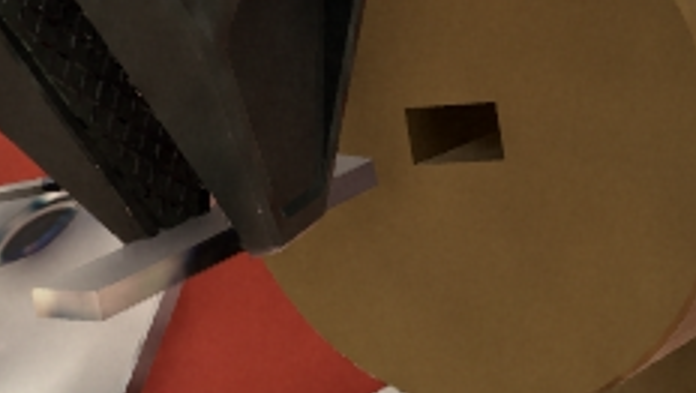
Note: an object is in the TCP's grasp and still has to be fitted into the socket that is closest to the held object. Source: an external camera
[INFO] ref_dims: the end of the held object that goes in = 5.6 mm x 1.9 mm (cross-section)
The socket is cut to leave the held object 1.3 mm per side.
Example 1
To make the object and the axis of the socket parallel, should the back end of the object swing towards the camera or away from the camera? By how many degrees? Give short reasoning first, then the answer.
Leading end at [357, 165]
30 mm back along its center line: [71, 299]
If it were straight, that would be at [91, 270]
The difference has a component of 31.2 px away from the camera
At about 12.1 px/mm, that's 31.2 / 12.1 = 2.6 mm
Its back end leans asin(2.6 / 30) = 5° that way, so its leading end points towards the camera
Final answer: 5° towards
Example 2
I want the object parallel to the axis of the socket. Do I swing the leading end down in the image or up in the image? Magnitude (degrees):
2° down
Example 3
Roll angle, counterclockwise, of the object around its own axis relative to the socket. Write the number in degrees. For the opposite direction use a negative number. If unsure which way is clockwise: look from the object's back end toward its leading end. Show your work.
Across its leading end, its midline runs from [355, 152] to [359, 178]
Matched to the socket, that would run from [354, 152] to [360, 178]
So it's rolled about 1° clockwise
Final answer: -1
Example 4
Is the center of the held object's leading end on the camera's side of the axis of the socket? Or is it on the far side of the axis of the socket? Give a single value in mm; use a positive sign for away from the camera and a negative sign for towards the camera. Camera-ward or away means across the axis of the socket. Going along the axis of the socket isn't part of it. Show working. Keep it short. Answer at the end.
Leading end at [357, 165], socket at [454, 133]
Gap along the axis ≈ 13.7 mm
Pushed straight in, it lands at [455, 127]
Its miss has a component of 4.2 px towards the camera
Scale that way ≈ 11.09 px/mm
Offset = 4.2 / 11.09 = 0.4 mm
Final answer: -0.4
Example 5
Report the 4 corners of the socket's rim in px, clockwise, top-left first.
[404, 108], [495, 101], [504, 160], [413, 165]
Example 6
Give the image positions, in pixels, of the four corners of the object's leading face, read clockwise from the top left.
[329, 153], [380, 152], [385, 178], [334, 178]
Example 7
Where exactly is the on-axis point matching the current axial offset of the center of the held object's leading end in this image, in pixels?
[355, 173]
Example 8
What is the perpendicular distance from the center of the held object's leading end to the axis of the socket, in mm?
0.6
